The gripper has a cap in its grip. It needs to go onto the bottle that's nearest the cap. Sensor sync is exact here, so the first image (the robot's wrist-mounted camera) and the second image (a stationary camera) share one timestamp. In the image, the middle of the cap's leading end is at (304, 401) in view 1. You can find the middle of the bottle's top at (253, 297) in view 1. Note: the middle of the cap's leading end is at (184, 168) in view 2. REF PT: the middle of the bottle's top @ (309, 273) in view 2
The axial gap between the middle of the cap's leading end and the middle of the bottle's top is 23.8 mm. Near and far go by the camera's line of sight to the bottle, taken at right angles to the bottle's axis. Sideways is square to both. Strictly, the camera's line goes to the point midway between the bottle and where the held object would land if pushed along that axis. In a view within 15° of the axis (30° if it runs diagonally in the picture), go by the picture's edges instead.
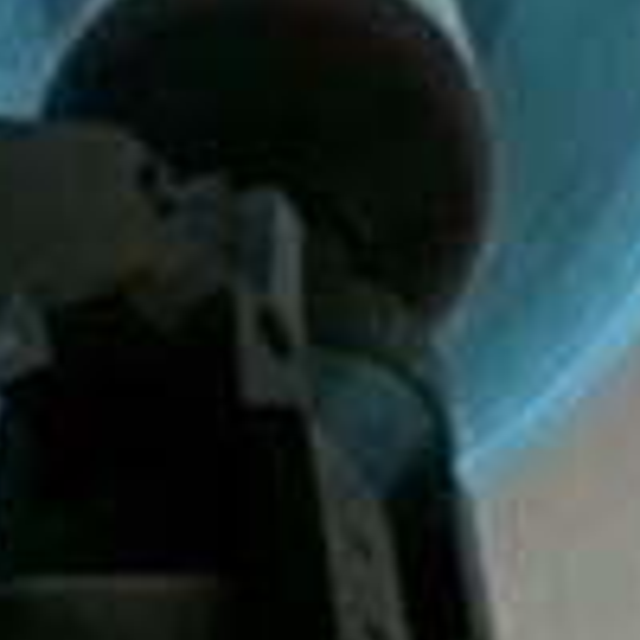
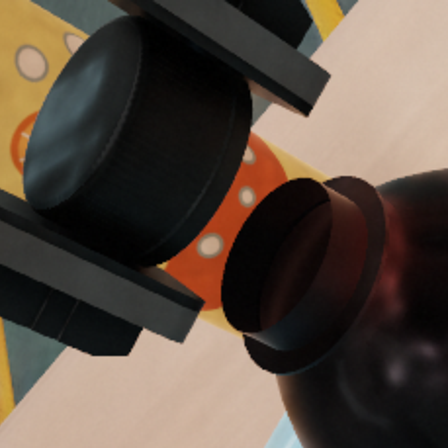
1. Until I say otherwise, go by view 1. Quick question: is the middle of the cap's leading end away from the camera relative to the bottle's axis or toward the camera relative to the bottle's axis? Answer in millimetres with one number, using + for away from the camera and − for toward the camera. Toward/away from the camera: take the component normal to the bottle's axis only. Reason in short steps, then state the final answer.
View 1: leading end at (304, 401), bottle at (253, 297)
View 2: leading end at (184, 168), bottle at (309, 273)
Let g be the gap along the axis, d the offset away from view 1's camera, and s the offset to the right in view 1
s ≈ 6.5 mm
In view 1 it looks 10.7 mm out along the axis: 0.41 g + 0.91 d - 0.03 s = 10.7
In view 2 it looks 22.4 mm out along the axis: 0.84 g - 0.32 d + 0.44 s = 22.4
Solving: g = 23.7 mm, d = 1.3 mm
=> 1.3
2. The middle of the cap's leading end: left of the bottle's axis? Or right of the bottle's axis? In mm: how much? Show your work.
Leading end at (304, 401), bottle at (253, 297)
Gap along the axis ≈ 23.8 mm
Pushed straight on, it lands at (307, 310)
Its miss has a component of 54.6 px right
Scale that way ≈ 8.35 px/mm
Offset = 54.6 / 8.35 = 6.5 mm
=> 6.5 mm right
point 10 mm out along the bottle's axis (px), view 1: (250, 332)
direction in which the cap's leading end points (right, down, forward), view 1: [-0.02, -0.35, 0.94]
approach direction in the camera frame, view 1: [0.01, -0.35, 0.94]
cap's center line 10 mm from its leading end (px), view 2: (125, 136)
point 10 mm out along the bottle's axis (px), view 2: (258, 246)
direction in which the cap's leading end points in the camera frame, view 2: [0.72, 0.36, 0.60]
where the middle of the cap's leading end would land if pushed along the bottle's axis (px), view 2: (310, 236)
